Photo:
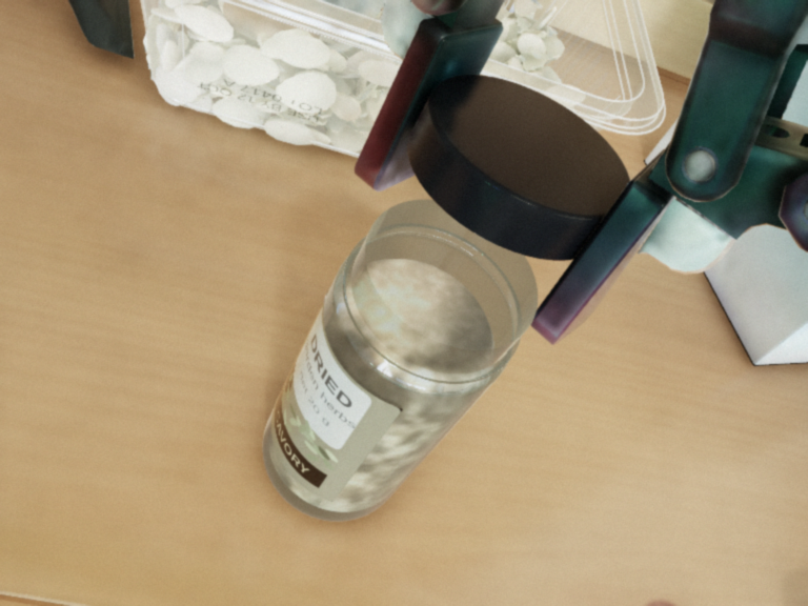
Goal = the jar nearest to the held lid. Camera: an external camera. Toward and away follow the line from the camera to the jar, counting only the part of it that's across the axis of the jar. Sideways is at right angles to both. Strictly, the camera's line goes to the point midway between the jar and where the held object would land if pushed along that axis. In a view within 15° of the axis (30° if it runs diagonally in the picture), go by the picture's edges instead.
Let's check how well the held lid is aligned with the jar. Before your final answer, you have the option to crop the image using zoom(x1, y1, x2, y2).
zoom(350, 50, 730, 430)
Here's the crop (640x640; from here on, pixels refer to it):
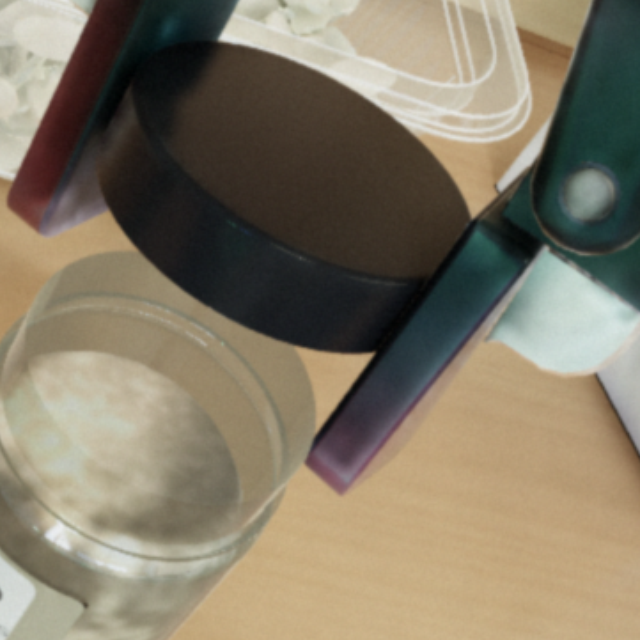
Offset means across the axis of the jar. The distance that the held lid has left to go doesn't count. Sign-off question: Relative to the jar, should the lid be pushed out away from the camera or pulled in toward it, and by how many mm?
In toward the camera, 19.6 mm
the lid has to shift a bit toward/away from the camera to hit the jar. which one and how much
toward, 19.6 mm
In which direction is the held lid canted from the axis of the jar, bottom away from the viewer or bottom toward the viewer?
toward
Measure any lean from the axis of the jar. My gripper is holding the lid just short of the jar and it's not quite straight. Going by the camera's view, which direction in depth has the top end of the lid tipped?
Away from the camera
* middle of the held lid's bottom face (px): [265, 224]
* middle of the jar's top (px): [175, 370]
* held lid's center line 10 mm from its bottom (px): [305, 156]
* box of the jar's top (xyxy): [25, 251, 316, 503]
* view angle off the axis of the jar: 45 deg
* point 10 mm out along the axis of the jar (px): [211, 314]
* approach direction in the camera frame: [-0.34, 0.56, 0.75]
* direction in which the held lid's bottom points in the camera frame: [-0.37, 0.66, 0.65]
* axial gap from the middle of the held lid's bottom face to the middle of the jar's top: 8.8 mm
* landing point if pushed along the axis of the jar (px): [233, 272]
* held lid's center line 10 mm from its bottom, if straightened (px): [304, 163]
